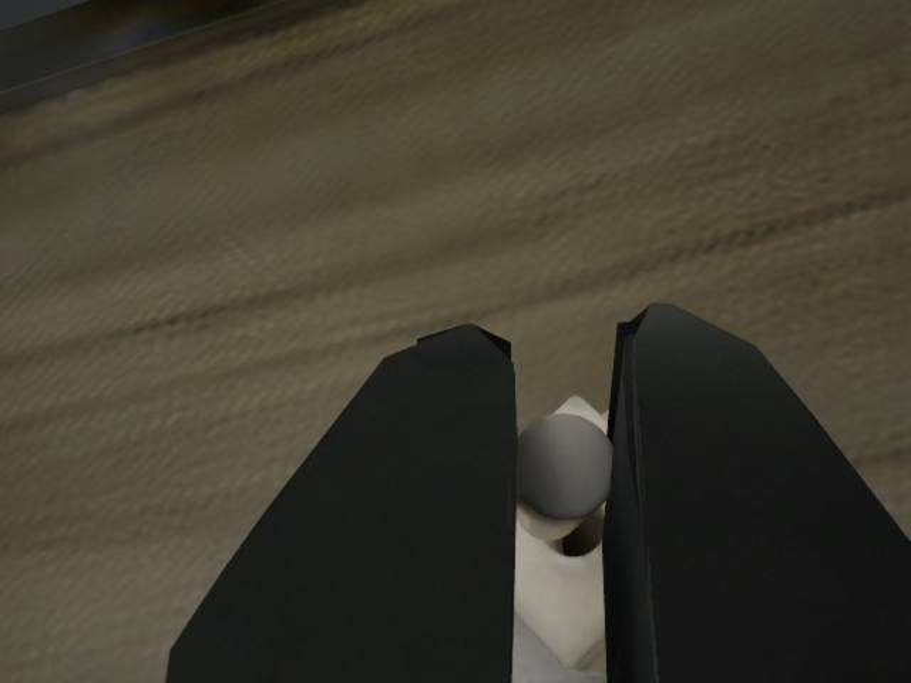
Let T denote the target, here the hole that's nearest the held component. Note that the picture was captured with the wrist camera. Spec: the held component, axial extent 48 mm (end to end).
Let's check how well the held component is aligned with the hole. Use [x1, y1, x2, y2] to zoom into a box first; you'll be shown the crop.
[430, 370, 670, 610]
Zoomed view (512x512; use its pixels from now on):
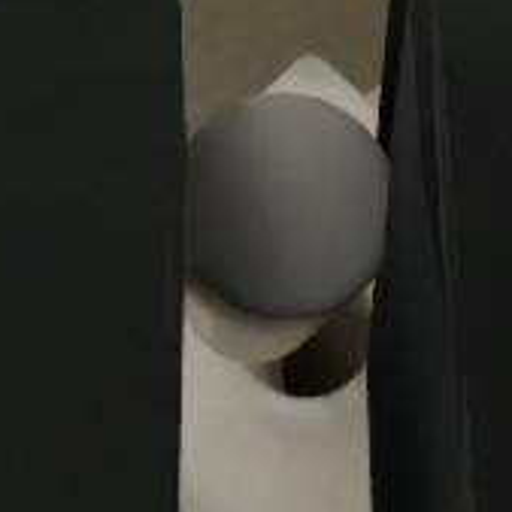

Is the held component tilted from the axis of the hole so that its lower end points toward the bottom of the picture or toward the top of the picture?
Up

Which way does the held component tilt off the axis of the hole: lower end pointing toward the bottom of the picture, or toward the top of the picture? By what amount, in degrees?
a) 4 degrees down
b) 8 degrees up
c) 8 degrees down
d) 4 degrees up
b

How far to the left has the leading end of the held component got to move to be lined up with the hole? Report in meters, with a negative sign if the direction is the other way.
-0.002

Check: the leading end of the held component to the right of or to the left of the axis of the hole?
Left

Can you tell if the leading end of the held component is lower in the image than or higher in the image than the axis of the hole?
Higher

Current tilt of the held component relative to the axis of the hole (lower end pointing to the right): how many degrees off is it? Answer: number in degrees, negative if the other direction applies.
-12

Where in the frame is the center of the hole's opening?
x=303, y=327

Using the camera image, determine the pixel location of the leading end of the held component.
x=251, y=291

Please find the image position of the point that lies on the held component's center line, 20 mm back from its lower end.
x=261, y=263

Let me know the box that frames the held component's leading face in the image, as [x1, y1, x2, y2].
[180, 220, 322, 363]

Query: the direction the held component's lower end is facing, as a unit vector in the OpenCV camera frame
[0.08, 0.26, 0.96]

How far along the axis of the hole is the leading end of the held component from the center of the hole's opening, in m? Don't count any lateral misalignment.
Hard to tell when looking along the axis: roughly 0.000 to 0.010 m. A look from the side would help.

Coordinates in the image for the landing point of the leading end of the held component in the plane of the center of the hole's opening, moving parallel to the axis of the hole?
x=272, y=315

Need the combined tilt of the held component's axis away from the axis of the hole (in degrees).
14
